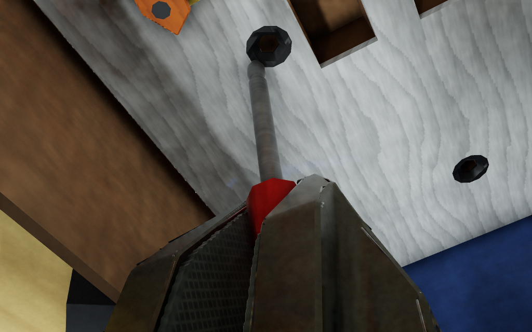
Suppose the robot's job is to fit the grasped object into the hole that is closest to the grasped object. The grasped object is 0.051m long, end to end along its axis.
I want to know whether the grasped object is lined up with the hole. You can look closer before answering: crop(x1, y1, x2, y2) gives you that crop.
crop(180, 0, 330, 150)
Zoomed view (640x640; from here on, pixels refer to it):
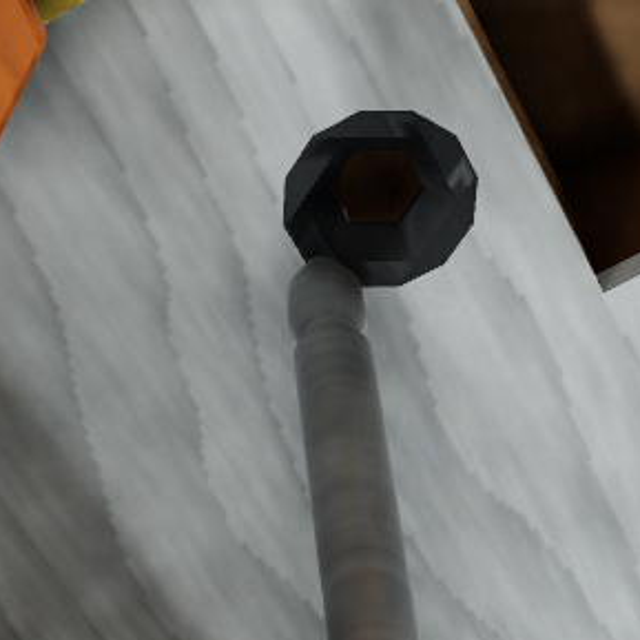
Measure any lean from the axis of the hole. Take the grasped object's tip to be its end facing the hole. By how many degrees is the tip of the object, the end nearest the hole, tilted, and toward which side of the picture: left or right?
2.4° to the right
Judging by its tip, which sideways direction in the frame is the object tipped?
Right
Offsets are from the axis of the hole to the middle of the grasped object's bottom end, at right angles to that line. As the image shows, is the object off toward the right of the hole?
No
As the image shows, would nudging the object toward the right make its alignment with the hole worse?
No
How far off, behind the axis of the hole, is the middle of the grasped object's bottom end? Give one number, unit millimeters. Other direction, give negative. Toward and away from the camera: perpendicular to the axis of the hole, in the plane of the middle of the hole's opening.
2.4
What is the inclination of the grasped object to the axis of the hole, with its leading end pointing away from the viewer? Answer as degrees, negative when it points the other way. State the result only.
-4.1
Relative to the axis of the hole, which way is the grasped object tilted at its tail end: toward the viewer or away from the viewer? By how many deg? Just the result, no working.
4.1° away
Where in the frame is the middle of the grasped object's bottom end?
(319, 267)
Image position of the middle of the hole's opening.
(380, 200)
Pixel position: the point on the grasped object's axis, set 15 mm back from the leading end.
(345, 445)
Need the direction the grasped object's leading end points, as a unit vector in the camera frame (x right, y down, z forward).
[-0.10, -0.70, 0.71]
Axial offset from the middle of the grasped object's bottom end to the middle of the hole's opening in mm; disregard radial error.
0.8 mm
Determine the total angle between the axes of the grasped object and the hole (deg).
4.8
